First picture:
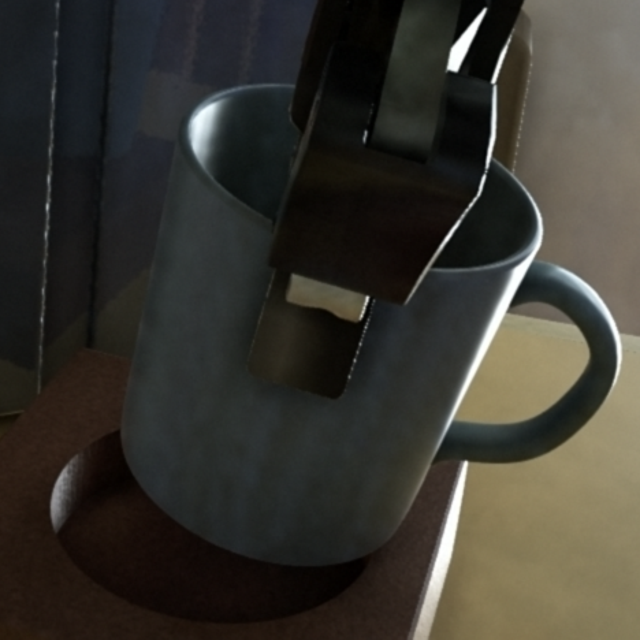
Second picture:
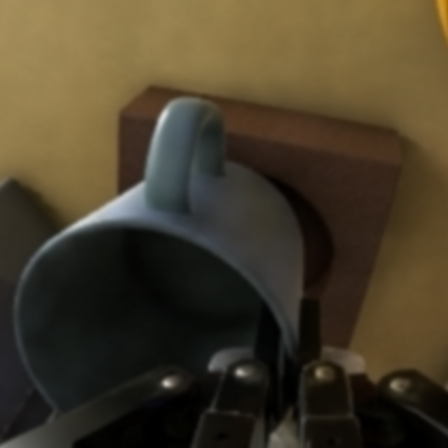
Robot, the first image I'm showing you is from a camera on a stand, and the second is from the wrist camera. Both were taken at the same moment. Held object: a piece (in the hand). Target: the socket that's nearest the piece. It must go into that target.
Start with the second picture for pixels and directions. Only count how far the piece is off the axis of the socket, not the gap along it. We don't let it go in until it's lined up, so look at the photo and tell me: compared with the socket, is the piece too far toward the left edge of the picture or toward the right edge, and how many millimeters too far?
Toward the left edge, 12.5 mm
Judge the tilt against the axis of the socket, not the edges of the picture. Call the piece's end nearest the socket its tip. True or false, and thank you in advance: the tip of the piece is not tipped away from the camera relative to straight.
False
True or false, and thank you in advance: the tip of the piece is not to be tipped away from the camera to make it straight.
True
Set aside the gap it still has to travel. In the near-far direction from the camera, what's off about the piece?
It's too near the camera.
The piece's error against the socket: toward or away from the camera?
Toward
